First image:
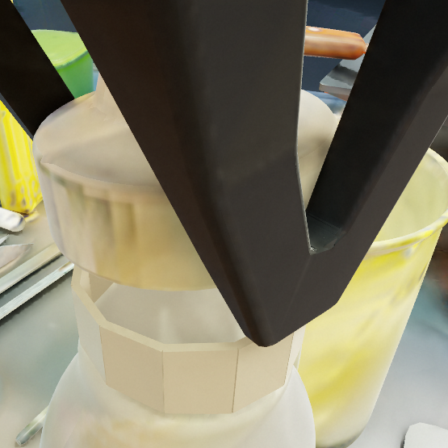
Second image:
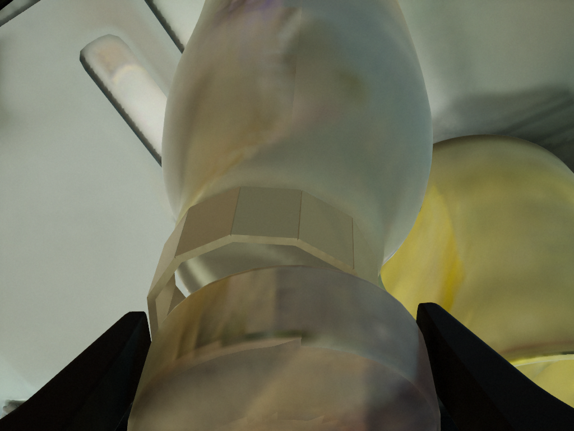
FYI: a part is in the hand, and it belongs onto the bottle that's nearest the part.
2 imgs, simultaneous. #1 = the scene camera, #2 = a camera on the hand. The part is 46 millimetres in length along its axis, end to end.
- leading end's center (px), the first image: [184, 211]
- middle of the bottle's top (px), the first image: [189, 261]
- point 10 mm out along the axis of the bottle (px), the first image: [189, 210]
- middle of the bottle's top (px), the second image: [262, 327]
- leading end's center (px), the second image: [286, 367]
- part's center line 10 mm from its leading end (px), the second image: [288, 415]
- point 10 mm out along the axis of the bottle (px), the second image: [257, 373]
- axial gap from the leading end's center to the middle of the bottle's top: 7 mm
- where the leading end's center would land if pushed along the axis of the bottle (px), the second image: [289, 337]
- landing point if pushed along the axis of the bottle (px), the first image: [184, 243]

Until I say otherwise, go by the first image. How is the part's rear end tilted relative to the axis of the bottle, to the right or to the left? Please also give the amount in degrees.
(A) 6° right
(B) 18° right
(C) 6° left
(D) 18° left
C

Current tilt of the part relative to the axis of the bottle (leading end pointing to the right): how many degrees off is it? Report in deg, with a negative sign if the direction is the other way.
6

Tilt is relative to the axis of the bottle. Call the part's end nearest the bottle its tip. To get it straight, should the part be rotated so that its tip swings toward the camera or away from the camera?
Away from the camera

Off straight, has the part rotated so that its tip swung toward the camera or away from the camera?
Toward the camera

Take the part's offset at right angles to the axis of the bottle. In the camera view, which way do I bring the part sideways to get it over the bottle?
To the right

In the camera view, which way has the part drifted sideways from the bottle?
To the left

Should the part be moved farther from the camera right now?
No

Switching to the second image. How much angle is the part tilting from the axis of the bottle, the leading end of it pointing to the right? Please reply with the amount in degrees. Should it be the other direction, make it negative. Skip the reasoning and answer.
-5
